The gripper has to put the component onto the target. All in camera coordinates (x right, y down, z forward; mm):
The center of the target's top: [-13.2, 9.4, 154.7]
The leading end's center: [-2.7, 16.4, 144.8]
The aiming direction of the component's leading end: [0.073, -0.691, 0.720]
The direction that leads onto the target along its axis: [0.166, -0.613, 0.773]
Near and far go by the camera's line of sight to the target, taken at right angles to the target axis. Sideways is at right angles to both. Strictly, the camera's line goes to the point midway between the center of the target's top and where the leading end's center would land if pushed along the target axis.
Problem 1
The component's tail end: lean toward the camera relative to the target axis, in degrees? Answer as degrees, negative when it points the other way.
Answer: -4
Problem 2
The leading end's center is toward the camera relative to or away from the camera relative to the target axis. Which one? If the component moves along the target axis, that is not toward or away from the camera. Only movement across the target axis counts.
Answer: toward
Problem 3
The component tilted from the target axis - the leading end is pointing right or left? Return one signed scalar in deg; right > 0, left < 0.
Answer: -6
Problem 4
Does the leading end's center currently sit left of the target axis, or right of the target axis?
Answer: right
